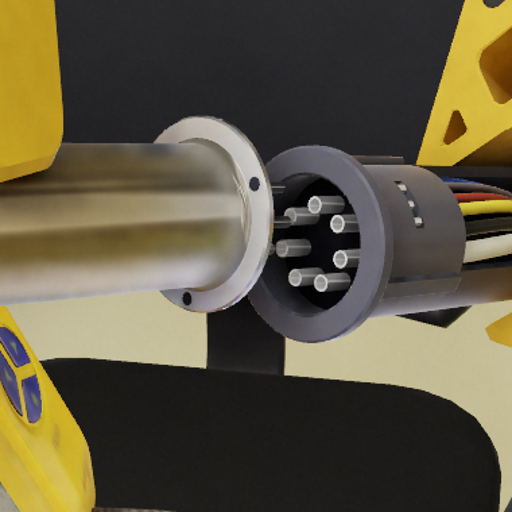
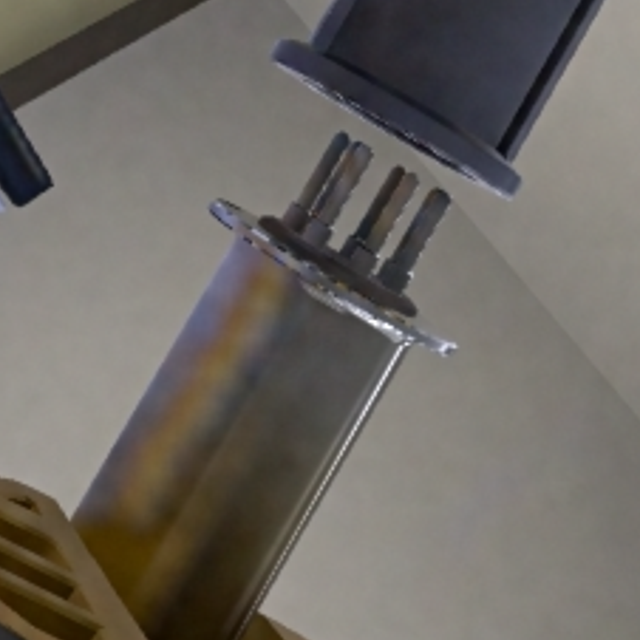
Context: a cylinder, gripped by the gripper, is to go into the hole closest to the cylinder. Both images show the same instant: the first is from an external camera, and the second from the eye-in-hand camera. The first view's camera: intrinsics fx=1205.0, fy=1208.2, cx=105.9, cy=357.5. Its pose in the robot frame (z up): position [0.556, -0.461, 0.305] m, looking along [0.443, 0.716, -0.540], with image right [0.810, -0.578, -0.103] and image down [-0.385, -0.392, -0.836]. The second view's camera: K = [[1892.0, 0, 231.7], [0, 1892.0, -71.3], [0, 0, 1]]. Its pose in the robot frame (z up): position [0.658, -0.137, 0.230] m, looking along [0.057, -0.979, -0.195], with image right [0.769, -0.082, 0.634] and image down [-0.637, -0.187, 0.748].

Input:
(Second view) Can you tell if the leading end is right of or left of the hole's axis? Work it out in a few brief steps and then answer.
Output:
Leading end at [397, 163], hole at [388, 128]
Gap along the axis ≈ 2.9 mm
Pushed straight in, it lands at [411, 139]
Its miss has a component of 24.9 px right
Scale that way ≈ 9.64 px/mm
Offset = 24.9 / 9.64 = 2.6 mm
=> Right
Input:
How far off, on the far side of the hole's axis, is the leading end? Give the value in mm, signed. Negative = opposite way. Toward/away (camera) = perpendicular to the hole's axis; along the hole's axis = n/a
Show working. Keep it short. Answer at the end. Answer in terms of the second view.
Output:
The second view: leading end at [397, 163], hole at [388, 128]
The first view: leading end at [260, 212], hole at [304, 245]
Let g be the gap along the axis, d the offset away from the second view's camera, and s the offset to the right in the second view
s ≈ 2.6 mm
In the second view it looks 2.6 mm out along the axis: 1.0 g + 0.04 d = 2.6
In the first view it looks 6.4 mm out along the axis: 0.67 g - 0.68 d - 0.3 s = 6.4
Solving: g = 2.9 mm, d = -7.7 mm
=> -7.7
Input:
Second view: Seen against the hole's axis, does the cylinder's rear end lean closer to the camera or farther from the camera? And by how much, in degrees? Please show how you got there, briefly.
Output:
If it were straight, the cylinder would be seen about 89° from end-on
It's seen about 90° from end-on
Its rear end leans 90 - 89 = 1° farther from the camera, so its leading end points closer to the camera
=> Farther, 1°
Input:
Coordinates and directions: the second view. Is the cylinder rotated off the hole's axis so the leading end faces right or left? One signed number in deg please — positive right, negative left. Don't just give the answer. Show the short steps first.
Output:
Leading end at [397, 163]
50 mm back along its center line: [146, 593]
If it were straight, that would be at [145, 595]
The difference has a component of 0.2 px right
At about 10.06 px/mm, that's 0.2 / 10.06 = 0.0 mm
Its rear end leans asin(0.0 / 50) = 0° that way
=> 0
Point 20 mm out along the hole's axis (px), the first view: [209, 251]
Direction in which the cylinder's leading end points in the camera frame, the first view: [0.77, -0.11, 0.63]
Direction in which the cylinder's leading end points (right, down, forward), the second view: [0.51, -0.86, 0.07]
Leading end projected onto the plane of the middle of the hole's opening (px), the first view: [273, 212]
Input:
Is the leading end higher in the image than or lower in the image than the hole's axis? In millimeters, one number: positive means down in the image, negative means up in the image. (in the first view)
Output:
-5.3
